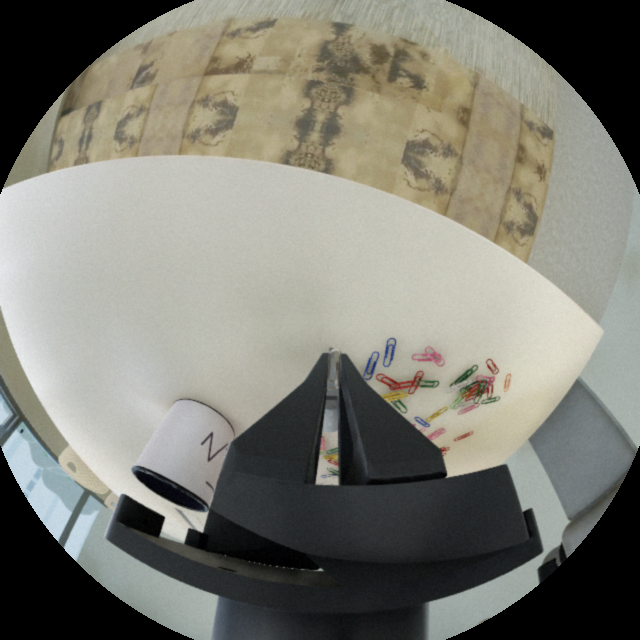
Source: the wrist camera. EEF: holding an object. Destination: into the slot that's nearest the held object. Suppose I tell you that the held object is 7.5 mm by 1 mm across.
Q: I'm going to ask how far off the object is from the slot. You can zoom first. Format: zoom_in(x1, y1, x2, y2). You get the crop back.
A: zoom_in(270, 320, 370, 420)
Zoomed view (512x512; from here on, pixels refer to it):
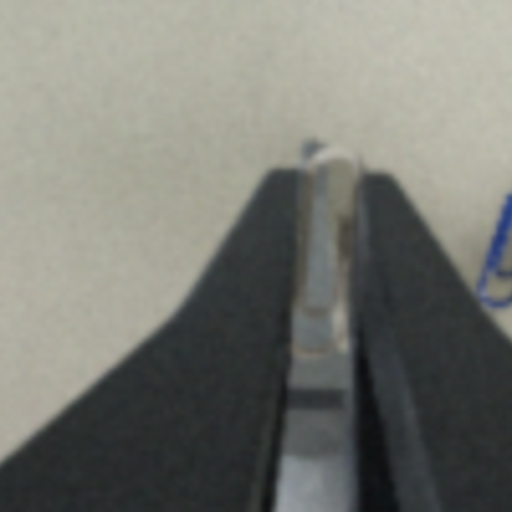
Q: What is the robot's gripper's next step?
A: Roll the object 15° clockwise, as seen from its rear end. Then guide it straight in.
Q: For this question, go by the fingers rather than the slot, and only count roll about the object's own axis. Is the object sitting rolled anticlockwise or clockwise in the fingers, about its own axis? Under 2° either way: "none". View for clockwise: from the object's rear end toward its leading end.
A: Anticlockwise
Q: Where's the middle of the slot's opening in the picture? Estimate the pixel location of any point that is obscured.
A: (309,398)
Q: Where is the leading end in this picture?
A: (314,355)
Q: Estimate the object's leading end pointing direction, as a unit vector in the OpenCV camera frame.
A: [-0.03, 0.89, 0.45]
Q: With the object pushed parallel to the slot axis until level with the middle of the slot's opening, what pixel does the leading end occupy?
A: (311,403)
